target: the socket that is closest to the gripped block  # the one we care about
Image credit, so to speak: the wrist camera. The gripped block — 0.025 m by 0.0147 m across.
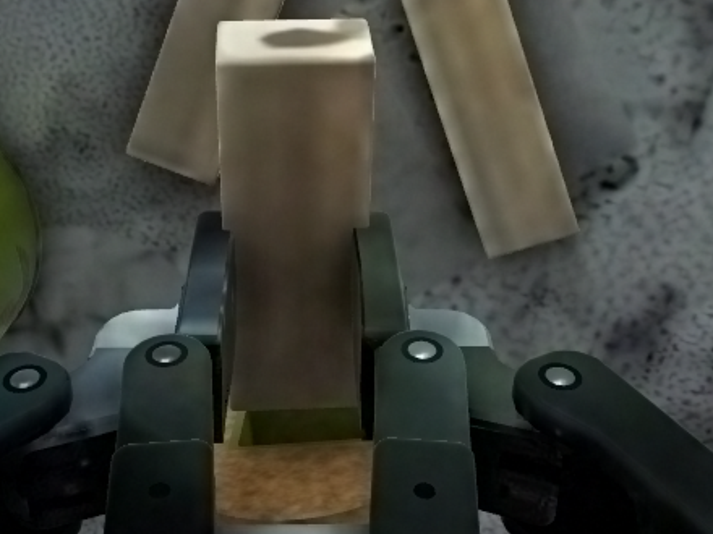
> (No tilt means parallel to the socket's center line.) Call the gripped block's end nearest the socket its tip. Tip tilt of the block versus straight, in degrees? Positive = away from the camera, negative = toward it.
+16°
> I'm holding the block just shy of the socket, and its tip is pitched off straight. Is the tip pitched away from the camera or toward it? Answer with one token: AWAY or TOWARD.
AWAY
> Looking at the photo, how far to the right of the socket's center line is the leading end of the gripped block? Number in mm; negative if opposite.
-0.8
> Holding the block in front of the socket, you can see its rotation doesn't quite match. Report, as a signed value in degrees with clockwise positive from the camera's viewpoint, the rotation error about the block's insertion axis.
-6 degrees
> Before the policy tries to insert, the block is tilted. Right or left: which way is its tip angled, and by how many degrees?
Left, 6 degrees
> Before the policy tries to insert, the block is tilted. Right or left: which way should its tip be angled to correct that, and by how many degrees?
Right, 6 degrees
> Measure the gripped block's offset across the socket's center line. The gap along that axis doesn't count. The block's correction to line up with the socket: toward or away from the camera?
Away
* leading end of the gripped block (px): (294, 382)
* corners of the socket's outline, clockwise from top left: (247, 405), (367, 396), (365, 438), (237, 447)
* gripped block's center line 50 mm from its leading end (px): (294, 169)
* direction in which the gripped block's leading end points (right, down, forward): [-0.01, 0.87, 0.49]
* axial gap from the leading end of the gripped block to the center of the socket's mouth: 14.7 mm
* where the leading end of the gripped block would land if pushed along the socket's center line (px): (304, 449)
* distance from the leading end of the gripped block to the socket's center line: 10.1 mm
